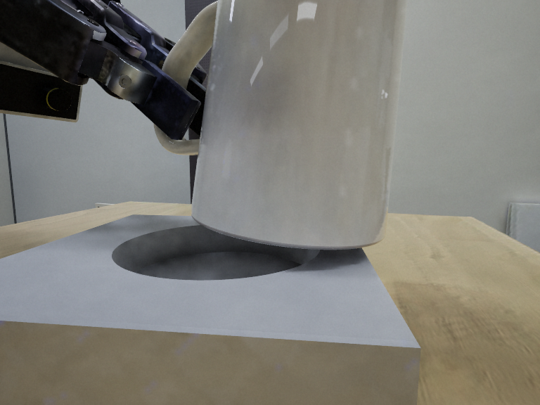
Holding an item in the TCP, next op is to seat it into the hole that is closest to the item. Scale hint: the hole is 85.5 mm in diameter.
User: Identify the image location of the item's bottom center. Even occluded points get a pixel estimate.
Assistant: [286, 220]
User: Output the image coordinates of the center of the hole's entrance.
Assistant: [220, 243]
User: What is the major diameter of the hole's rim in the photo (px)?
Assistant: 209 px
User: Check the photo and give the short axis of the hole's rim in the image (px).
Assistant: 56 px
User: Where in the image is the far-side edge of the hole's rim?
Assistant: [228, 223]
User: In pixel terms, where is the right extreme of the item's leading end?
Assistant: [378, 229]
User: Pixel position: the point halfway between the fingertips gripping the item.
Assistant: [205, 124]
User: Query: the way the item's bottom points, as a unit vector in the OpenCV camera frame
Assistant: [-0.10, 0.98, 0.16]
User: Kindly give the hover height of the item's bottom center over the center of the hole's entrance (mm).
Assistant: 8.8 mm
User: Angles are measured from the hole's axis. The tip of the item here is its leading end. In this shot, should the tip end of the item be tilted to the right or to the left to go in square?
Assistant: It should be tilted to the right.
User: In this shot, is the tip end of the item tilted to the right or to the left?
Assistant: It's tilted to the left.
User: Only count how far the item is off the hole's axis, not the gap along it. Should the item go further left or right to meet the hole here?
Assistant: left
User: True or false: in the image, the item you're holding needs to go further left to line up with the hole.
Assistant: True
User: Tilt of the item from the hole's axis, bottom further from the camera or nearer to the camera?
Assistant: Further
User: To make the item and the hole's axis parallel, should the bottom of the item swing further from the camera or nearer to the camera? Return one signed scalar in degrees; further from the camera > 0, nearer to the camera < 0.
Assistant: -1.7
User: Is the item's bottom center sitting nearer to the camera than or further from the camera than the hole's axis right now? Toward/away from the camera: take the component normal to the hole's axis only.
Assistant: Further
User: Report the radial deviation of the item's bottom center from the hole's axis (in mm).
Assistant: 29.7 mm
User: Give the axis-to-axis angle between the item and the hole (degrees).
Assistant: 5.8°
